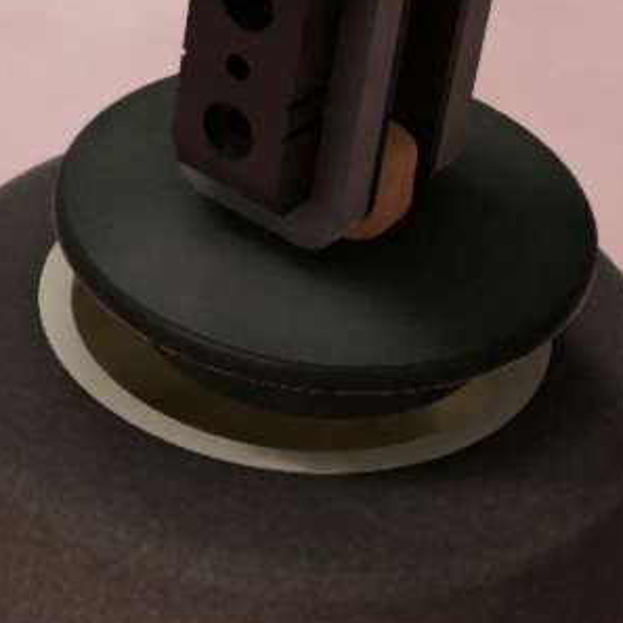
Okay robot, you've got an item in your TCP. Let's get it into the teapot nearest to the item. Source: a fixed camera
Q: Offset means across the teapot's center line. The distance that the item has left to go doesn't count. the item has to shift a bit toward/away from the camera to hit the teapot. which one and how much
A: away, 3.5 mm

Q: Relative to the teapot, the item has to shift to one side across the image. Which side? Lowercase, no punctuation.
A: left
